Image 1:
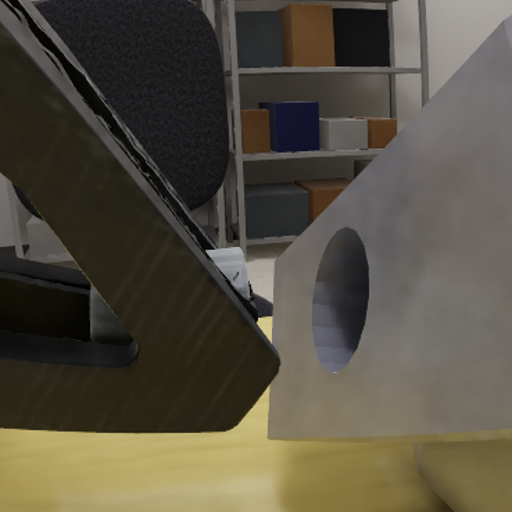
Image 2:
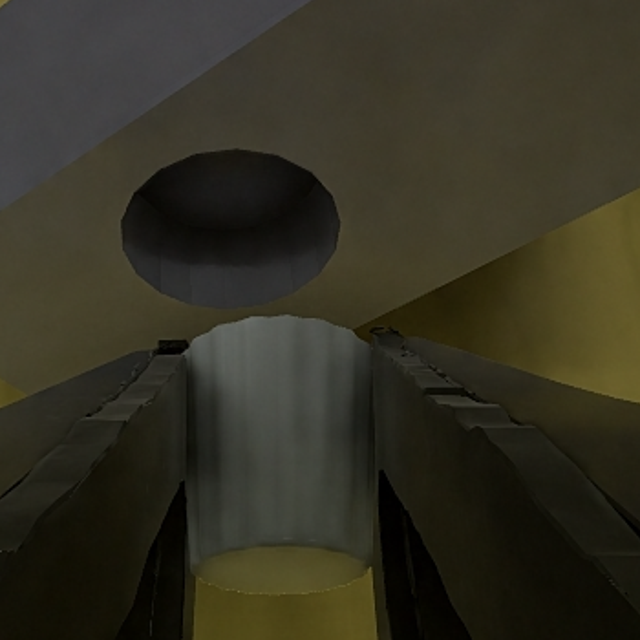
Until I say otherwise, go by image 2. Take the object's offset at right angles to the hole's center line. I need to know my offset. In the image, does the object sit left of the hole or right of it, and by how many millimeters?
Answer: Right of it, 3.3 mm
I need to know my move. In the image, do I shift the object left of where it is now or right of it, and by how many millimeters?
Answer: Left of it, 3.3 mm
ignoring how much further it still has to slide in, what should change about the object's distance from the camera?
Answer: make it closer
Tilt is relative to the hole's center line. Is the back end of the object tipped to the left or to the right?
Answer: left
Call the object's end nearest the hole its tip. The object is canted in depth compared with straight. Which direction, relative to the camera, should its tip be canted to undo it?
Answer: Away from the camera
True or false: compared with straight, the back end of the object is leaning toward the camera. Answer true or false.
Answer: false
